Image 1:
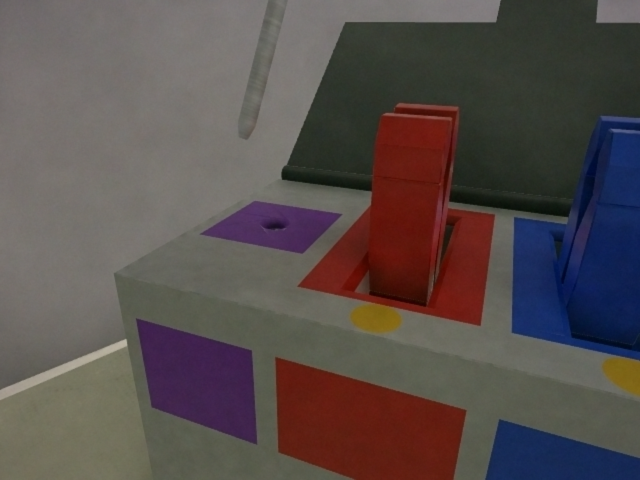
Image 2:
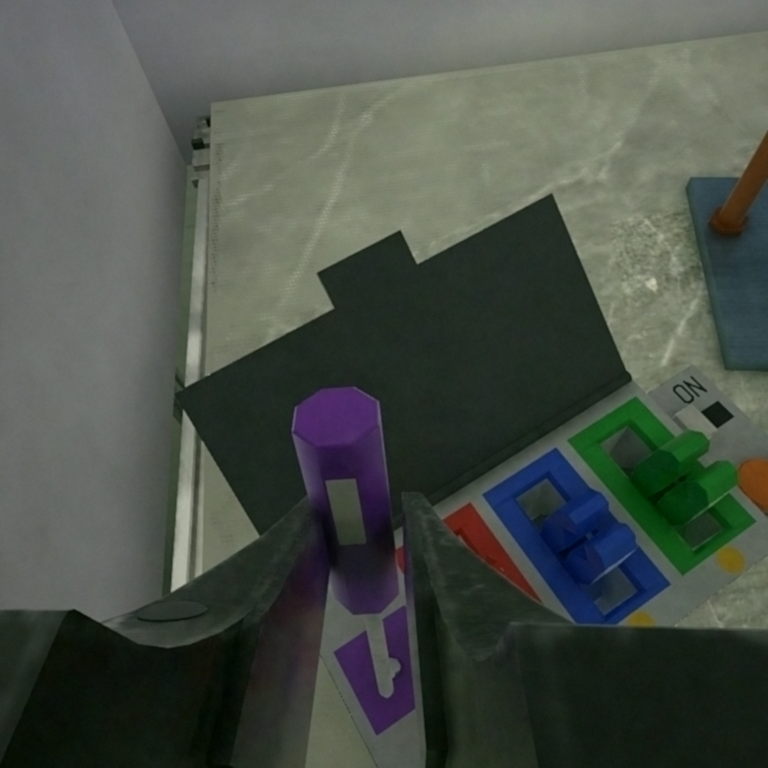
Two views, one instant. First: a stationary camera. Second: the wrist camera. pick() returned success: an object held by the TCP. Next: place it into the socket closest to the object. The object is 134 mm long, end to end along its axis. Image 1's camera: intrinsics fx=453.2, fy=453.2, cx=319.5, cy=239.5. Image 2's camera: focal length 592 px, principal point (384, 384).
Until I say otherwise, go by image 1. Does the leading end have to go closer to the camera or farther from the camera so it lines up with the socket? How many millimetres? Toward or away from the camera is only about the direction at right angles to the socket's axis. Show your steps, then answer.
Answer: Leading end at (243, 138), socket at (275, 223)
Gap along the axis ≈ 28.1 mm
Pushed straight in, it lands at (248, 230)
Its miss has a component of 6.2 px closer to the camera
Scale that way ≈ 1.21 px/mm
Offset = 6.2 / 1.21 = 5.1 mm
Answer: farther, 5.1 mm
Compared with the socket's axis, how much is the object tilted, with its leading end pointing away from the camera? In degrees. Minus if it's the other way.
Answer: -11
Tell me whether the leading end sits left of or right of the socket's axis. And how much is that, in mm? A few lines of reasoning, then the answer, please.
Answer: Leading end at (243, 138), socket at (275, 223)
Gap along the axis ≈ 28.1 mm
Pushed straight in, it lands at (248, 230)
Its miss has a component of 27.5 px left
Scale that way ≈ 3.21 px/mm
Offset = 27.5 / 3.21 = 8.6 mm
Answer: left, 8.6 mm
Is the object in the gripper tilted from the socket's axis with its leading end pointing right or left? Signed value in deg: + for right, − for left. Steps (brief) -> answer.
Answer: Leading end at (243, 138)
30 mm back along its center line: (270, 29)
If it were straight, that would be at (236, 20)
The difference has a component of 33.7 px right
At about 3.84 px/mm, that's 33.7 / 3.84 = 8.8 mm
Its tail end leans asin(8.8 / 30) = 17° that way, so its leading end points left
Answer: -17
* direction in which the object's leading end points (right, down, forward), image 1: [-0.28, 0.94, 0.18]
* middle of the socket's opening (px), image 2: (391, 667)
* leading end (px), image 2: (387, 693)
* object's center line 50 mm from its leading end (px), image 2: (374, 622)
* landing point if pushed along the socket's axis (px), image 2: (392, 695)
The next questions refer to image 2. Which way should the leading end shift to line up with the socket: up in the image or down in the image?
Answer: up
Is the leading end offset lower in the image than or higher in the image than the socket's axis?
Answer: lower
